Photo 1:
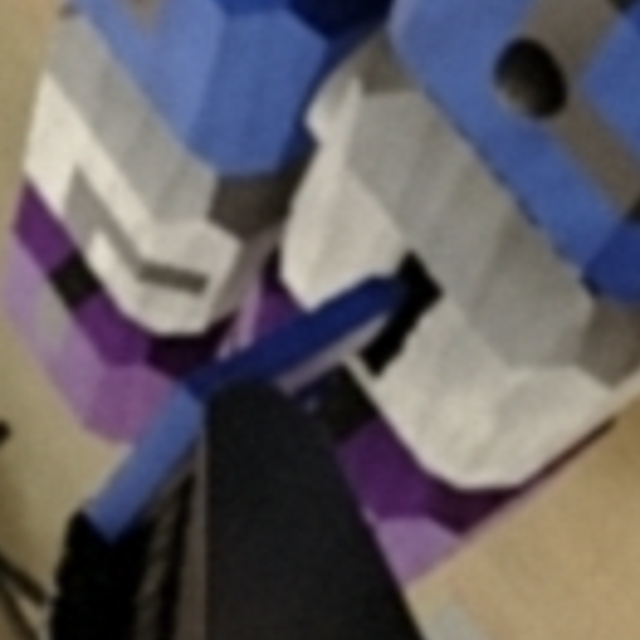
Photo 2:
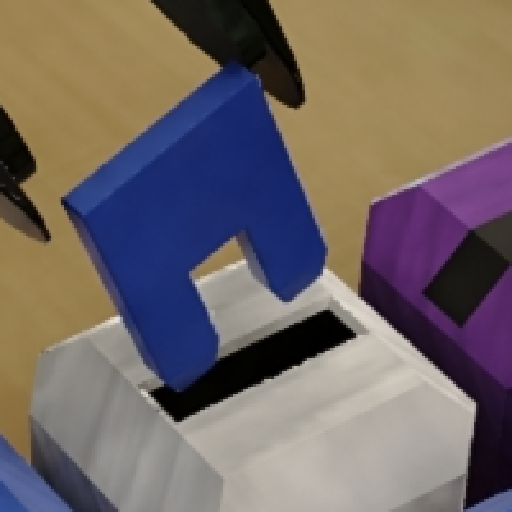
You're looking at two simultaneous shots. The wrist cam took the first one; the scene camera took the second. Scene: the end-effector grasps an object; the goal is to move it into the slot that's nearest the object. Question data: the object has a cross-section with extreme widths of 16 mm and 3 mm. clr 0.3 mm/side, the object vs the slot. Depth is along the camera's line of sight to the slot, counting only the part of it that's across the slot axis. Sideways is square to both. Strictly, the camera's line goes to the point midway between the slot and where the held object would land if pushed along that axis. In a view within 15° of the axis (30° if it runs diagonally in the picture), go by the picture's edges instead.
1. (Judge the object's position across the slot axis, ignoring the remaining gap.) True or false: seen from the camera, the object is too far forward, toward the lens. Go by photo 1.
True

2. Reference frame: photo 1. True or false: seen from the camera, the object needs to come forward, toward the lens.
False

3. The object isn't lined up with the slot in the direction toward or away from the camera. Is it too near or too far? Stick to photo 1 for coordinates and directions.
Too near

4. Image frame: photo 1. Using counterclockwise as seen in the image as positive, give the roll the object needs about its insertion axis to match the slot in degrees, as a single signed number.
-2

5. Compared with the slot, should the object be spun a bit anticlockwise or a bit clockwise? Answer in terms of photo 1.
clockwise

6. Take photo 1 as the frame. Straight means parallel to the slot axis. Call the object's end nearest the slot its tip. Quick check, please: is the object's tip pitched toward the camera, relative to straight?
No
